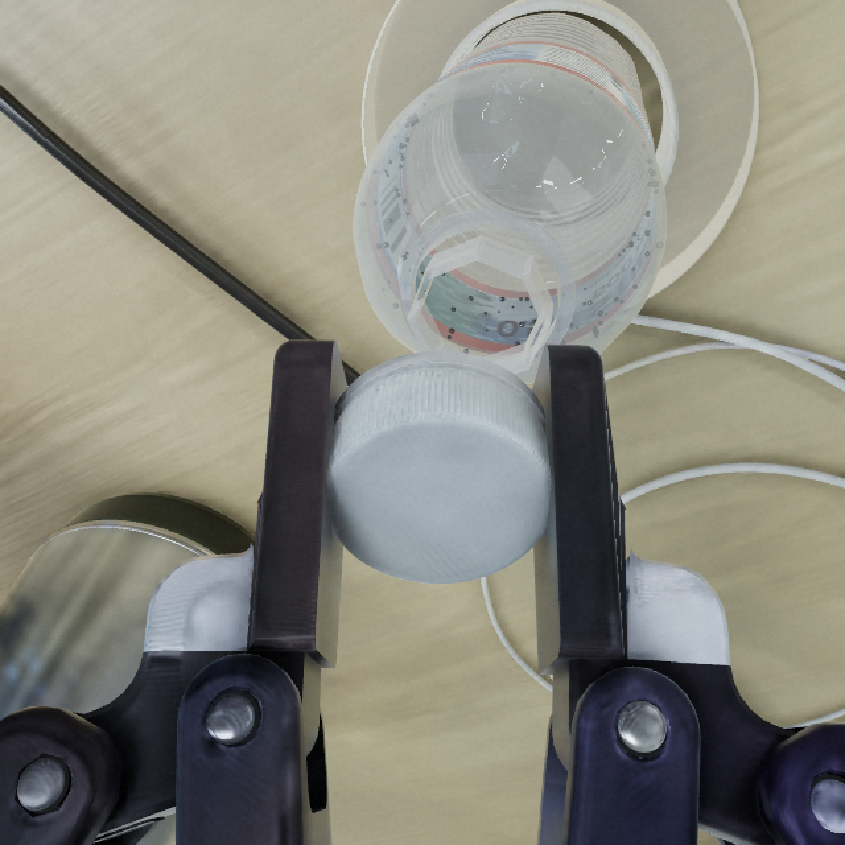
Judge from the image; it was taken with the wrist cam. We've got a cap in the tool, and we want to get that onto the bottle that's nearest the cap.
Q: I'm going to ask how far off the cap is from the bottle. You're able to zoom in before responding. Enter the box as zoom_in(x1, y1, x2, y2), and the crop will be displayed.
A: zoom_in(270, 180, 770, 680)
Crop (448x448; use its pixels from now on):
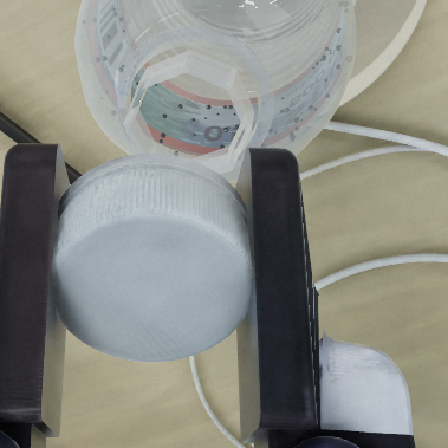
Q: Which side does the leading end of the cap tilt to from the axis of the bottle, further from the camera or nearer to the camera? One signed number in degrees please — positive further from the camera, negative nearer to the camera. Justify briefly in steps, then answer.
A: Leading end at [151, 237]
10 mm back along its center line: [151, 284]
If it were straight, that would be at [138, 276]
The difference has a component of 4.6 px further from the camera
At about 6.09 px/mm, that's 4.6 / 6.09 = 0.8 mm
Its back end leans asin(0.8 / 10) = 5° that way, so its leading end points nearer to the camera
Final answer: -5
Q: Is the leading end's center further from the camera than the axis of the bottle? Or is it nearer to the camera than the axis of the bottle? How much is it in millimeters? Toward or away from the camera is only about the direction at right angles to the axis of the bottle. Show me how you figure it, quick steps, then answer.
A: Leading end at [151, 237], bottle at [186, 127]
Gap along the axis ≈ 34.6 mm
Pushed straight on, it lands at [183, 138]
Its miss has a component of 12.1 px further from the camera
Scale that way ≈ 5.03 px/mm
Offset = 12.1 / 5.03 = 2.4 mm
Final answer: 2.4 mm further
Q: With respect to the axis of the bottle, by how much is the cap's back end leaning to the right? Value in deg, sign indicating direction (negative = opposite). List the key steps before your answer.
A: Leading end at [151, 237]
10 mm back along its center line: [151, 284]
If it were straight, that would be at [138, 276]
The difference has a component of 14.5 px to the right
At about 7.54 px/mm, that's 14.5 / 7.54 = 1.9 mm
Its back end leans asin(1.9 / 10) = 11° that way, so its leading end points to the left
Final answer: +11
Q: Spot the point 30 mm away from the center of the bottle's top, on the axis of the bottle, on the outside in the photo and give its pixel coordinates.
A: [159, 207]
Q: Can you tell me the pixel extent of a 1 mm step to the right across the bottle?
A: 5.5
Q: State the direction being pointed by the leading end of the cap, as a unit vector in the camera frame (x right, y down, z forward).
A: [0.02, -0.61, 0.80]
